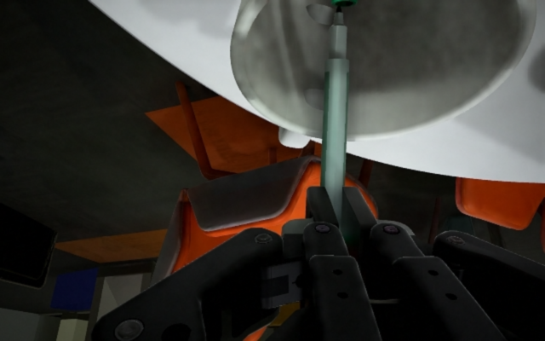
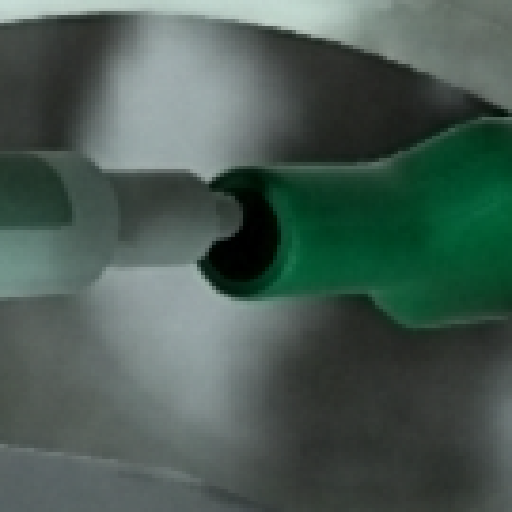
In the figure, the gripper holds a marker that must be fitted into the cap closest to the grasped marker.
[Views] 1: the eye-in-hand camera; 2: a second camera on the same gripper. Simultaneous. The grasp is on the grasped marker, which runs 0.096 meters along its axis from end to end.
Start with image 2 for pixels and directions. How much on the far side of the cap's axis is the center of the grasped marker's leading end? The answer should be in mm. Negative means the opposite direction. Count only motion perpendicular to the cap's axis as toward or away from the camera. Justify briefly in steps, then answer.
Image 2: leading end at [249, 215], cap at [240, 234]
Image 1: leading end at [339, 5], cap at [344, 3]
Let g be the gap along the axis, d the offset away from image 2's camera, and s the offset downward in image 2
s ≈ -1.4 mm
In image 2 it looks -0.7 mm out along the axis: 0.6 g + 0.8 d = -0.7
In image 1 it looks 0.7 mm out along the axis: 0.96 g + 0.22 d - 0.18 s = 0.7
Solving: g = 0.8 mm, d = -1.5 mm
So: -1.5
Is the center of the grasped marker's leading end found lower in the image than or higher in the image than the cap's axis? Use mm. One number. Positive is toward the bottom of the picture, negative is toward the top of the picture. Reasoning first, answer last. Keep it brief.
Leading end at [249, 215], cap at [240, 234]
Gap along the axis ≈ 0.8 mm
Pushed straight in, it lands at [255, 214]
Its miss has a component of 18.4 px toward the top of the picture
Scale that way ≈ 13.34 px/mm
Offset = 18.4 / 13.34 = 1.4 mm
So: -1.4
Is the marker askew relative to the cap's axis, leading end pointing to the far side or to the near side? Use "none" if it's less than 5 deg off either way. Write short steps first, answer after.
If it were straight, the marker would be seen about 37° from end-on
It's seen about 36° from end-on
Its tail end leans 37 - 36 = 1° to the near side, so its leading end points to the far side
So: none
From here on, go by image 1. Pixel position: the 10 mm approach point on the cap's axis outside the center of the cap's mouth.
[343, 29]
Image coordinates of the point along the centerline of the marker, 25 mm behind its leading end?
[336, 69]
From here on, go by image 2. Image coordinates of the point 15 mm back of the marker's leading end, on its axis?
[122, 219]
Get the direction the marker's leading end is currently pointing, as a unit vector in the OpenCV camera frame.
[0.57, 0.03, 0.82]
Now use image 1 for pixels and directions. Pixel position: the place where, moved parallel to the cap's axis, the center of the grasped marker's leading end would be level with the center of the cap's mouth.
[339, 3]
